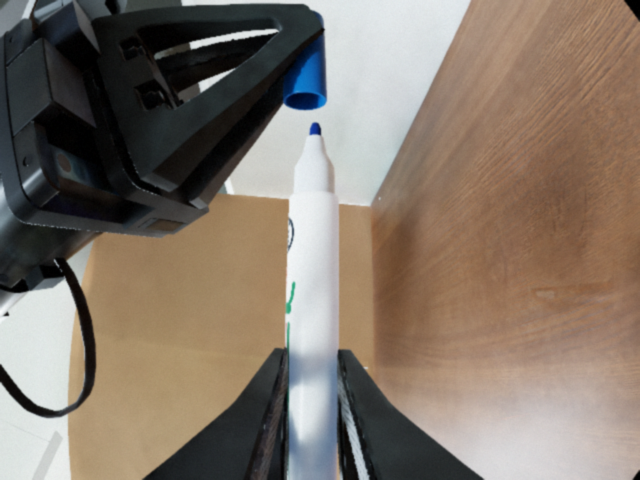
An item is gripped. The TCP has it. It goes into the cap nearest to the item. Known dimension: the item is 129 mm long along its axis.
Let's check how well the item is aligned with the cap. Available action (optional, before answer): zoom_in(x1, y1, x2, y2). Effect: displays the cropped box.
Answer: zoom_in(260, 80, 390, 210)
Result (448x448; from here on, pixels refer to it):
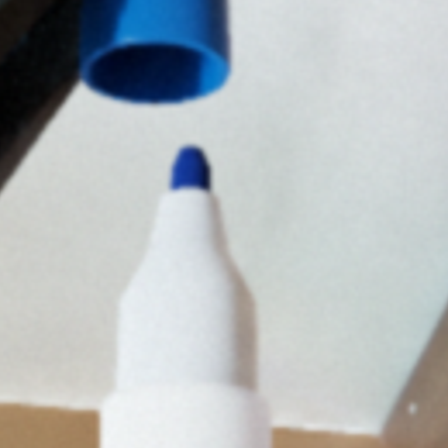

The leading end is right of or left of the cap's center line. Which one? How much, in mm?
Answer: 3.6 mm right

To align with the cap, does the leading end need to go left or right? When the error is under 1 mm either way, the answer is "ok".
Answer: Left

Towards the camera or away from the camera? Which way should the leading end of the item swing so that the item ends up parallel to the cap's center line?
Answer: Towards

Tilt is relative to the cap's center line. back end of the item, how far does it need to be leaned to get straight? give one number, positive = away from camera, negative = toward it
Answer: +8°

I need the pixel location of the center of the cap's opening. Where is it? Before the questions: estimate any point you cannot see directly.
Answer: (155, 73)

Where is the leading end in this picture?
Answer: (191, 146)

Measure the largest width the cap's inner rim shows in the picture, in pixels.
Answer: 133

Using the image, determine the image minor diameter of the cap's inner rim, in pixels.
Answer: 58

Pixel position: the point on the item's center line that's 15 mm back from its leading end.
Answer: (188, 281)

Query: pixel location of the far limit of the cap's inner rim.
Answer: (156, 101)

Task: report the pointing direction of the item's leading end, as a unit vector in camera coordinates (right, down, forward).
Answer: [0.01, -0.98, 0.18]

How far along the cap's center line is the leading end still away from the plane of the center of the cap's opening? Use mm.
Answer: 8.1 mm

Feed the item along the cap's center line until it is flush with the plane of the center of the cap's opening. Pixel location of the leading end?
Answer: (190, 74)

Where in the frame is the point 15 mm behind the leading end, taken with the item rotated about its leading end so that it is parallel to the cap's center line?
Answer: (192, 289)

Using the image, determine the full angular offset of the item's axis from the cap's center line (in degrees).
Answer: 8
